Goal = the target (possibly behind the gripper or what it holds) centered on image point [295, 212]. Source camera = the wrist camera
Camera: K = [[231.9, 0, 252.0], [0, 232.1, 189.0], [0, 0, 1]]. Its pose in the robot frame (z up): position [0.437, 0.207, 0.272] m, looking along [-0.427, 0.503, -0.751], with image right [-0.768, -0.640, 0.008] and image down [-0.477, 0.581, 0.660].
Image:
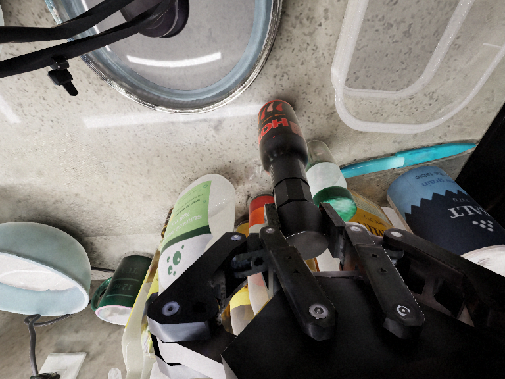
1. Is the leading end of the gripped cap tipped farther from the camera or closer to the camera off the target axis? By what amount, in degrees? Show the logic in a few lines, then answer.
Leading end at (296, 217)
20 mm back along its center line: (301, 240)
If it were straight, that would be at (301, 240)
The difference has a component of 0.1 px closer to the camera
At about 0.91 px/mm, that's 0.1 / 0.91 = 0.1 mm
Its tail end leans asin(0.1 / 20) = 0° that way
Final answer: 0°
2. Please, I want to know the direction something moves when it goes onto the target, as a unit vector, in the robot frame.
[0.00, 0.00, -1.00]
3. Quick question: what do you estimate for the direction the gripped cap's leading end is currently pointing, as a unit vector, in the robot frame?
[0.01, 0.01, -1.00]
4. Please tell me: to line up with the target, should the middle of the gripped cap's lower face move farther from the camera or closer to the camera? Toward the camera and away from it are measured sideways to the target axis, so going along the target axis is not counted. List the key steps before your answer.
Leading end at (296, 217), target at (295, 212)
Gap along the axis ≈ 3.5 mm
Pushed straight on, it lands at (295, 213)
Its miss has a component of 1.7 px farther from the camera
Scale that way ≈ 0.92 px/mm
Offset = 1.7 / 0.92 = 1.8 mm
Final answer: closer
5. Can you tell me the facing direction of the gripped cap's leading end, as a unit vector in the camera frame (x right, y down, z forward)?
[-0.02, -0.66, 0.76]
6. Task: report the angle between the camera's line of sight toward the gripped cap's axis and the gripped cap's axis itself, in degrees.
49
